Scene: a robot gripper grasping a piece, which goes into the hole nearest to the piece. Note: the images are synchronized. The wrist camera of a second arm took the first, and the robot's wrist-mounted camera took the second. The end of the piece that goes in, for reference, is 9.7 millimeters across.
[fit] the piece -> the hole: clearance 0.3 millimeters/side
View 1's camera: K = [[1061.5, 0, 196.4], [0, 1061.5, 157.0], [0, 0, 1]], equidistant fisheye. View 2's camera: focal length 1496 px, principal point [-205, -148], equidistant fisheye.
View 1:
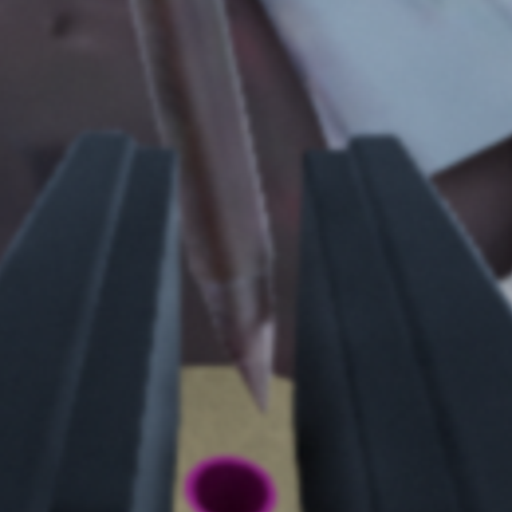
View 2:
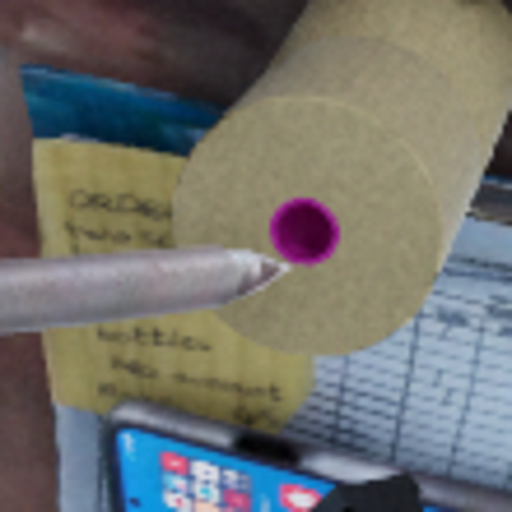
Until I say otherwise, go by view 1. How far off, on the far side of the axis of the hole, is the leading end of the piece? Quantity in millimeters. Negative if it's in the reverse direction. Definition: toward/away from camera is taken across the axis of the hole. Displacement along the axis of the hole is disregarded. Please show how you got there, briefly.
View 1: leading end at [263, 410], hole at [230, 491]
View 2: leading end at [287, 267], hole at [304, 231]
Let g be the gap along the axis, d the offset away from view 1's camera, and s the offset to the right in view 1
s ≈ 1.6 mm
In view 1 it looks 11.0 mm out along the axis: 0.62 g + 0.78 d - 0.01 s = 11.0
In view 2 it looks 6.3 mm out along the axis: 0.45 g - 0.84 d - 0.31 s = 6.3
Solving: g = 16.7 mm, d = 0.9 mm
So: 0.9
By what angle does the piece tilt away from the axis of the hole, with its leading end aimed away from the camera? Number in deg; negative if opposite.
-13
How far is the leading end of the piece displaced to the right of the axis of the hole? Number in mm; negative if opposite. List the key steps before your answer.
Leading end at [263, 410], hole at [230, 491]
Gap along the axis ≈ 16.7 mm
Pushed straight in, it lands at [243, 489]
Its miss has a component of 11.6 px to the right
Scale that way ≈ 7.27 px/mm
Offset = 11.6 / 7.27 = 1.6 mm
So: 1.6
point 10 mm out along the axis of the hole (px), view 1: [242, 445]
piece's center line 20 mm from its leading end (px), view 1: [233, 269]
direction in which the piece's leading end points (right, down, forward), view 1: [0.20, 0.93, 0.29]
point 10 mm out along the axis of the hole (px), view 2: [288, 253]
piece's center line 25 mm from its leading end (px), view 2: [195, 278]
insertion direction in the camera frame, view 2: [0.55, -0.15, 0.82]
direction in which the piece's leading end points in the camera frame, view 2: [0.79, 0.14, 0.59]
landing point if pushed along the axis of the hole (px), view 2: [314, 230]
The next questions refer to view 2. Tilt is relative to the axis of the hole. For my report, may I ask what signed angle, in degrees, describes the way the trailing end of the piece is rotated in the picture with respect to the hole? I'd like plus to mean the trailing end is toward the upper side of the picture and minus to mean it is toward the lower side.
+14°
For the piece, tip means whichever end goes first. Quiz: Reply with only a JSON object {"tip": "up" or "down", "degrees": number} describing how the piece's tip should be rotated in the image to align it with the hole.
{"tip": "up", "degrees": 14}
